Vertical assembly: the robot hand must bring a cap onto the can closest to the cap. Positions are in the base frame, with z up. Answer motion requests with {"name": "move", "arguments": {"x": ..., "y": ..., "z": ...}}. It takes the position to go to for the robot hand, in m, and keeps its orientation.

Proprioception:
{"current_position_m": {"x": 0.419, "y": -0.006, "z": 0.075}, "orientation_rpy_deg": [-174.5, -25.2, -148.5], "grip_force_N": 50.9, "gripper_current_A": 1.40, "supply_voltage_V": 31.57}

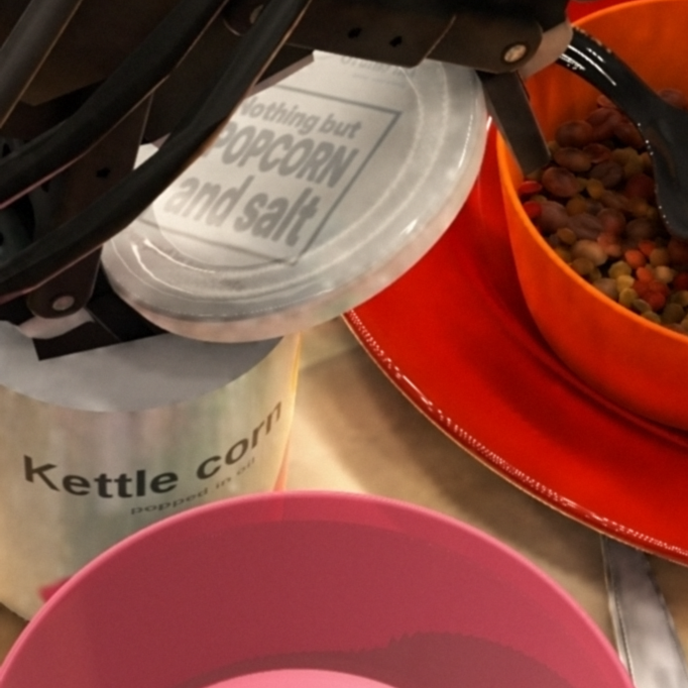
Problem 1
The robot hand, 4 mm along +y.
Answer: {"name": "move", "arguments": {"x": 0.419, "y": -0.002, "z": 0.075}}
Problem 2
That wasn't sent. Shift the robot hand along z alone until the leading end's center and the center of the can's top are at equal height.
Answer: {"name": "move", "arguments": {"x": 0.419, "y": -0.006, "z": 0.051}}
